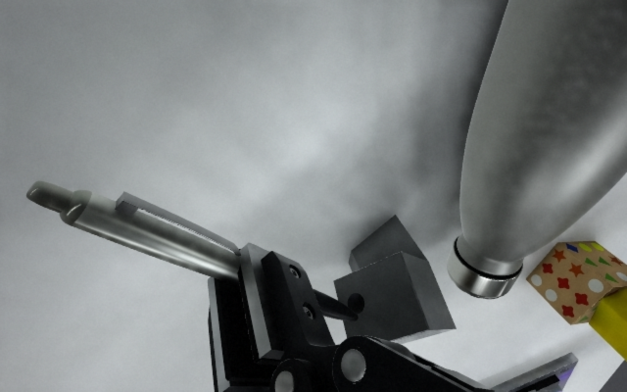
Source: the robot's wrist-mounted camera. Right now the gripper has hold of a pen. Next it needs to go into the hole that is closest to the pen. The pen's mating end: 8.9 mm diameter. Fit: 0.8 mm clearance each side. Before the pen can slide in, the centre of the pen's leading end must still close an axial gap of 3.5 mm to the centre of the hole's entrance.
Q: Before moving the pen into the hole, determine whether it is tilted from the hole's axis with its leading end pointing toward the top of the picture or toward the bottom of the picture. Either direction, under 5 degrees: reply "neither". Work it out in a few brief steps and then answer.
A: Leading end at [355, 317]
50 mm back along its center line: [292, 291]
If it were straight, that would be at [285, 316]
The difference has a component of 24.5 px toward the top of the picture
At about 2.73 px/mm, that's 24.5 / 2.73 = 9.0 mm
Its rear end leans asin(9.0 / 50) = 10° that way, so its leading end points toward the bottom of the picture
Answer: Down
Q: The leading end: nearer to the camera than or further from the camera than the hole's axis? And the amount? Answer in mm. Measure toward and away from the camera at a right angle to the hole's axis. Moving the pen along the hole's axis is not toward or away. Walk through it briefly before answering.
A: Leading end at [355, 317], hole at [355, 303]
Gap along the axis ≈ 3.5 mm
Pushed straight in, it lands at [359, 317]
Its miss has a component of 3.4 px nearer to the camera
Scale that way ≈ 1.67 px/mm
Offset = 3.4 / 1.67 = 2.0 mm
Answer: 2.0 mm nearer
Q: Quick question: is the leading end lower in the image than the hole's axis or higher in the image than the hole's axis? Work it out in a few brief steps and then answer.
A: Leading end at [355, 317], hole at [355, 303]
Gap along the axis ≈ 3.5 mm
Pushed straight in, it lands at [359, 317]
Its miss has a component of 14.0 px toward the bottom of the picture
Scale that way ≈ 2.07 px/mm
Offset = 14.0 / 2.07 = 6.8 mm
Answer: Lower
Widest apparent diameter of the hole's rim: 21 px
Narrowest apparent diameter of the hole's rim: 17 px
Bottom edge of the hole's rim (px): [355, 314]
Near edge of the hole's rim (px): [364, 303]
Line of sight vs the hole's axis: 32 degrees
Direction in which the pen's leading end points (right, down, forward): [0.59, 0.46, 0.66]
